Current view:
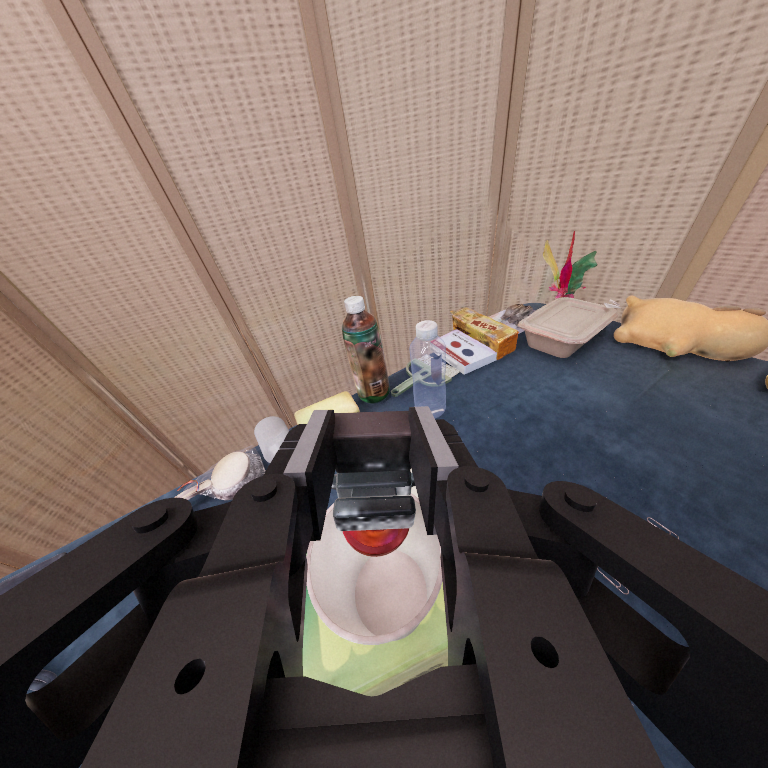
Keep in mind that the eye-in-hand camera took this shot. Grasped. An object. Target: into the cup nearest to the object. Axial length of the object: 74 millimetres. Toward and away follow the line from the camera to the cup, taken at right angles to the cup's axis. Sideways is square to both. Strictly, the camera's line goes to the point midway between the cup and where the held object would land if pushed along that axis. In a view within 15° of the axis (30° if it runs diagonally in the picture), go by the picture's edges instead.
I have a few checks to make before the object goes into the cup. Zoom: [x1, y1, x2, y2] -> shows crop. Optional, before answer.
[240, 340, 570, 670]
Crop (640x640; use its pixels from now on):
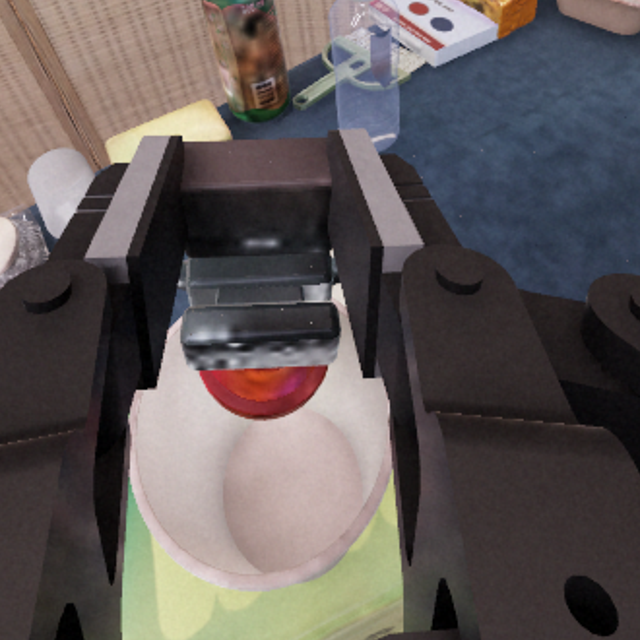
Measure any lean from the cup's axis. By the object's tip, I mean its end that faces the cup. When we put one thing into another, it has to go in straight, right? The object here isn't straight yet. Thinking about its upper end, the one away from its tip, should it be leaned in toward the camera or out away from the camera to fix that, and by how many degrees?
Out away from the camera, 4 degrees.
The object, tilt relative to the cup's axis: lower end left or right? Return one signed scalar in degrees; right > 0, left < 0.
-7
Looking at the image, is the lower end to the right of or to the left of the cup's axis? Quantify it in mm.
6.5 mm right
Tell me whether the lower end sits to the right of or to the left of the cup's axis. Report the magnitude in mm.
6.5 mm right
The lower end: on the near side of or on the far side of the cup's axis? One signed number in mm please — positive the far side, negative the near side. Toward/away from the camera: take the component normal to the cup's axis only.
8.9
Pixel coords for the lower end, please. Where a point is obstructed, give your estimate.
(263, 347)
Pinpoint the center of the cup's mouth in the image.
(260, 403)
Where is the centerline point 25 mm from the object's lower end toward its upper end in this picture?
(261, 303)
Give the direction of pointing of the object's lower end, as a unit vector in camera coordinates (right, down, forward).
[0.00, 0.76, 0.64]
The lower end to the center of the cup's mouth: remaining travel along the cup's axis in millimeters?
9.4 mm
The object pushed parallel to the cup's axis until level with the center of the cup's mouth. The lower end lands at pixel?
(268, 361)
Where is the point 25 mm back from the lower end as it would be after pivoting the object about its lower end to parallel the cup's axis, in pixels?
(247, 303)
